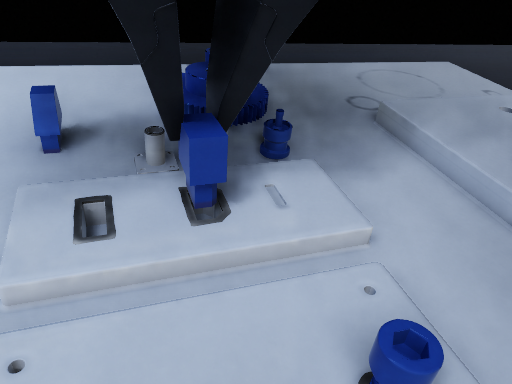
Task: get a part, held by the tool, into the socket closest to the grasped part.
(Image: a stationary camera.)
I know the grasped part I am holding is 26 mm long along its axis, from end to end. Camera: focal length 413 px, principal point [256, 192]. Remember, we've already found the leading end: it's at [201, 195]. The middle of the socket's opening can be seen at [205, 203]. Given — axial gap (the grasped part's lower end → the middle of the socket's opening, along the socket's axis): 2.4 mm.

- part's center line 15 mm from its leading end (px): [201, 156]
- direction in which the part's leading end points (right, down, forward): [-0.06, 0.86, 0.50]
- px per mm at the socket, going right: 2.8
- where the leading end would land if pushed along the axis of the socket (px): [201, 200]
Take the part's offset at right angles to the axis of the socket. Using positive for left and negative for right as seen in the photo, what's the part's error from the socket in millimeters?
+1.5 mm
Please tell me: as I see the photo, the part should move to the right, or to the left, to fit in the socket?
To the right
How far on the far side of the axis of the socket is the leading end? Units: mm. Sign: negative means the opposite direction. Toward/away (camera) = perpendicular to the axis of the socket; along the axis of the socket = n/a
1.4
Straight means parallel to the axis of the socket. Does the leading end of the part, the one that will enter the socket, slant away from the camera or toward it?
toward
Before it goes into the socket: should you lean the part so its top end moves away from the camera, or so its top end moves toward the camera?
toward
